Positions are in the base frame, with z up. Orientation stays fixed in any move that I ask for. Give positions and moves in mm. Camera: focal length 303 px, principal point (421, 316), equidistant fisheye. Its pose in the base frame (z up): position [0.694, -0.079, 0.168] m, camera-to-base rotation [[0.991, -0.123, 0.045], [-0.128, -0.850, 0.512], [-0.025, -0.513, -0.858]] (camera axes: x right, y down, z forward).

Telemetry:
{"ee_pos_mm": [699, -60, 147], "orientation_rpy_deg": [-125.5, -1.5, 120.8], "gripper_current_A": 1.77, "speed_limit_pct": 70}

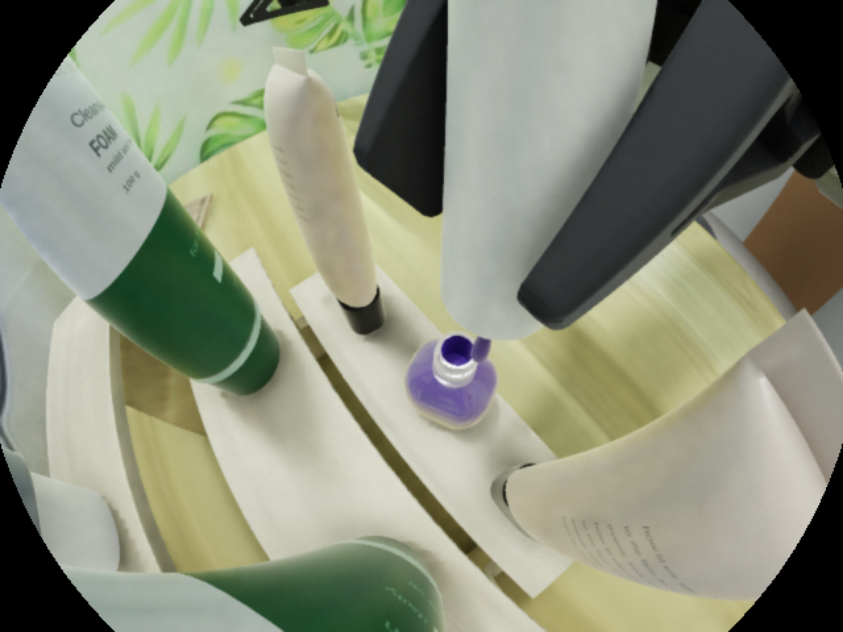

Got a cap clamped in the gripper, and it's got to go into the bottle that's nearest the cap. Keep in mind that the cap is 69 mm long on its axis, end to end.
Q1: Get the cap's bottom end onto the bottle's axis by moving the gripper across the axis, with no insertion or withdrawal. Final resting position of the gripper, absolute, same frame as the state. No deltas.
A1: [697, -52, 147]
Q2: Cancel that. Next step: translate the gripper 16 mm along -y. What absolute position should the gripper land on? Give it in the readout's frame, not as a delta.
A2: [699, -76, 147]
